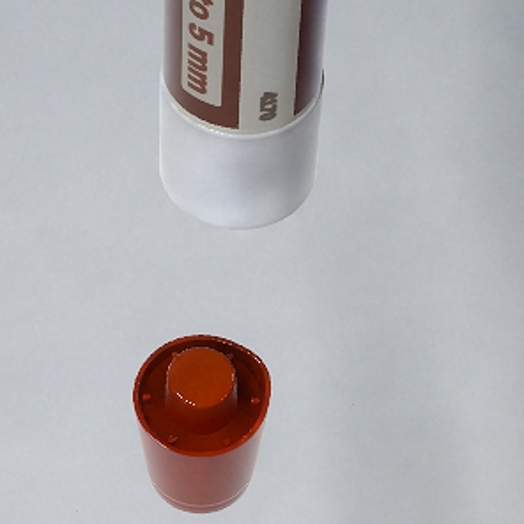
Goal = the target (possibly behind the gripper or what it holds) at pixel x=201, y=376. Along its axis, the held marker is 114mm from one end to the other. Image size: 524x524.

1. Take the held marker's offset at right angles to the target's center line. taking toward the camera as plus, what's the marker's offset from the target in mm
+3.8 mm

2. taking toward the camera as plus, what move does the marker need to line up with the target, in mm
-3.8 mm

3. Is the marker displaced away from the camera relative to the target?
No

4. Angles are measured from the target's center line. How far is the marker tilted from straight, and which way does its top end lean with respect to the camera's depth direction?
7.8 degrees, top end away from the camera

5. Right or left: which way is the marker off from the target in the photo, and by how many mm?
Right, 4.1 mm

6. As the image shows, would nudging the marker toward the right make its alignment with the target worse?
Yes
